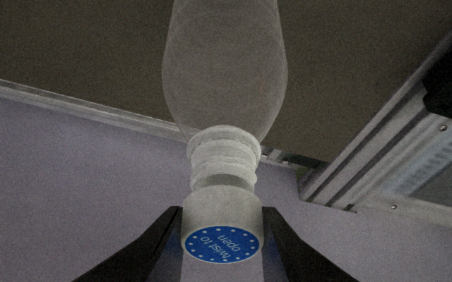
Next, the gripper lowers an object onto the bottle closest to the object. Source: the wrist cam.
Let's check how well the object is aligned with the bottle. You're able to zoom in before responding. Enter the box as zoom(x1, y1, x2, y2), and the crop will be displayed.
zoom(130, 130, 270, 270)
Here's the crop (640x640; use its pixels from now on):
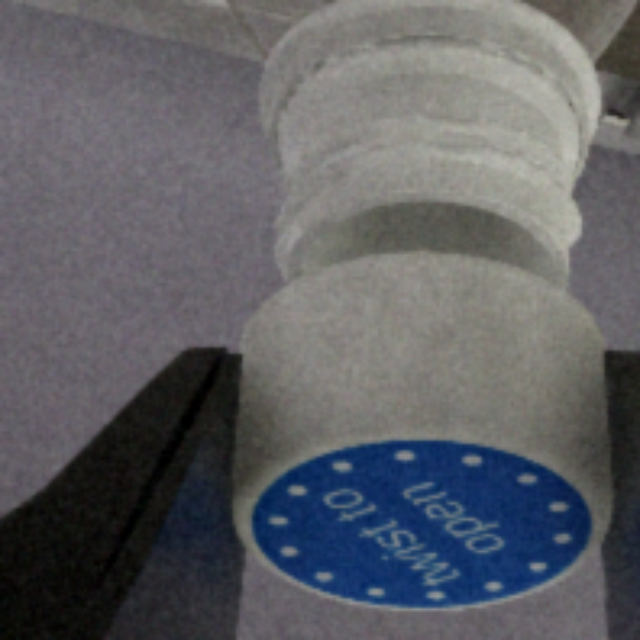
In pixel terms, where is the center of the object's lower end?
(423, 360)
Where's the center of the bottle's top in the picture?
(427, 280)
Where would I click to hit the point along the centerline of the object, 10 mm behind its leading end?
(422, 466)
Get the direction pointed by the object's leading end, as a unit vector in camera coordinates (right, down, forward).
[0.00, -0.73, 0.69]
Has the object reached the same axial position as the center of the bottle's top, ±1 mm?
No
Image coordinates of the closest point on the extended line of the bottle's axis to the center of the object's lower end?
(425, 373)
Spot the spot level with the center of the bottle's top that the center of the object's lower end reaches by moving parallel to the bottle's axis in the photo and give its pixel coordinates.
(424, 266)
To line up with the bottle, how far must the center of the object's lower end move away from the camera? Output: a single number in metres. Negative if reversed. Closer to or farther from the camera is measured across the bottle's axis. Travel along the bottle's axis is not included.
0.002
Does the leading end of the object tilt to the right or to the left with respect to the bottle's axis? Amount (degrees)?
0°
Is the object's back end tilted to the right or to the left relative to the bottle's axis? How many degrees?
0°
